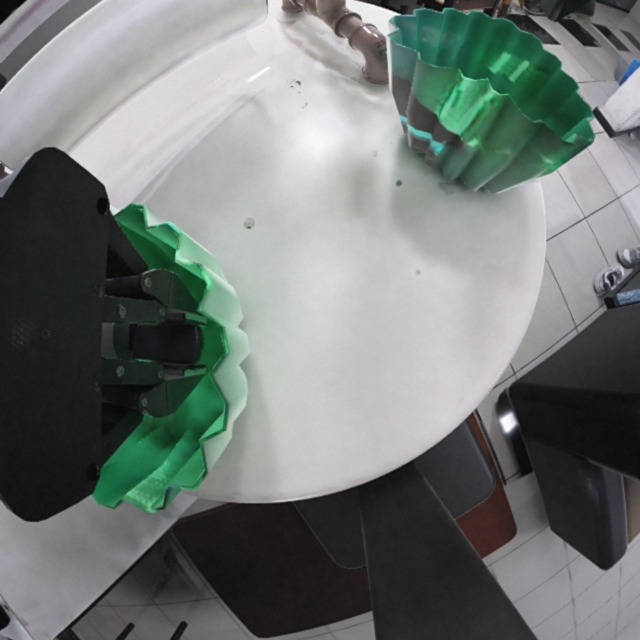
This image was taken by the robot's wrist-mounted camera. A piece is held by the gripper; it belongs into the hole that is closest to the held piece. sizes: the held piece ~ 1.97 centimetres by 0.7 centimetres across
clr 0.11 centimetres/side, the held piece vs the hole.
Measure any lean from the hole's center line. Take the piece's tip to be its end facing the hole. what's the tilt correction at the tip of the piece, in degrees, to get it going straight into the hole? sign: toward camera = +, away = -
+11°

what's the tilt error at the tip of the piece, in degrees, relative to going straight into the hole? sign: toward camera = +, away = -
-11°

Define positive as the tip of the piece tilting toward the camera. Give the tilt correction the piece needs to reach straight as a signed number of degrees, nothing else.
11

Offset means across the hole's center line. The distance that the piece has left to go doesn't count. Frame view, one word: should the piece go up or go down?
up

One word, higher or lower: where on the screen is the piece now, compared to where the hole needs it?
lower

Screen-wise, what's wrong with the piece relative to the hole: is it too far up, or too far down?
It's too far down on the screen.

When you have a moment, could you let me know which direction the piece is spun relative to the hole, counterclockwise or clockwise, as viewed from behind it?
Clockwise

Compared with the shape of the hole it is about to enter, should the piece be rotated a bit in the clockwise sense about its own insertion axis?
No
